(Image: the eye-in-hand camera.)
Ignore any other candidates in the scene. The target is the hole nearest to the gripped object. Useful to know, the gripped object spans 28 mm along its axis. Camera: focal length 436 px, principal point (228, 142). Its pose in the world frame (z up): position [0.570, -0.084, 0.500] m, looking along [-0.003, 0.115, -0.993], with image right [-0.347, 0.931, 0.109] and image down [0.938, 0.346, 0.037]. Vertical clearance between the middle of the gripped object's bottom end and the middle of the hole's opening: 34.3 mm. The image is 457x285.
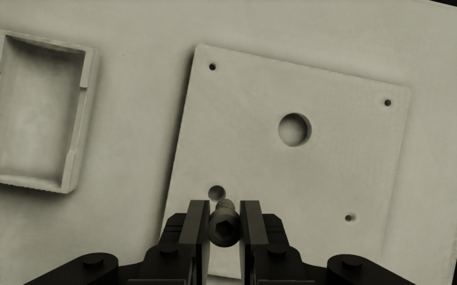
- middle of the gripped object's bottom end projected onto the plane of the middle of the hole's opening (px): (218, 195)
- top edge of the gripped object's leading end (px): (225, 198)
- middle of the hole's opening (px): (216, 194)
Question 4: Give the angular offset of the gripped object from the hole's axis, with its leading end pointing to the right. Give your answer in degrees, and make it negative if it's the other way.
+6.4
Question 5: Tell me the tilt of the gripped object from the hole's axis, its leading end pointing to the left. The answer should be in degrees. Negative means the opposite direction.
-6.4
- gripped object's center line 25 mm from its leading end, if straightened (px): (232, 221)
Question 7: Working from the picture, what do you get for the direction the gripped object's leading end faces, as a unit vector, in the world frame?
[-0.13, 0.07, -0.99]
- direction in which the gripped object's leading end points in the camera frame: [0.00, -0.13, 0.99]
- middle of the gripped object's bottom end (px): (225, 208)
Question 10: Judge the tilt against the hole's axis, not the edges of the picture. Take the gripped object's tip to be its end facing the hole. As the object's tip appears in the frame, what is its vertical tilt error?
Tip tilted up
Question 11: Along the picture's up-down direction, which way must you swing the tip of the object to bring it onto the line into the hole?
Downward
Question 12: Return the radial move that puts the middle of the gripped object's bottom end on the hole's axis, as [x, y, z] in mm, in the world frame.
[-0.1, -0.7, 0.0]
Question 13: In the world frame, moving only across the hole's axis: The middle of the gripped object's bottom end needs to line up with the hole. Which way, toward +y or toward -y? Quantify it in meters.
-y, 0.001 m
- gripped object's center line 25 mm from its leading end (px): (224, 228)
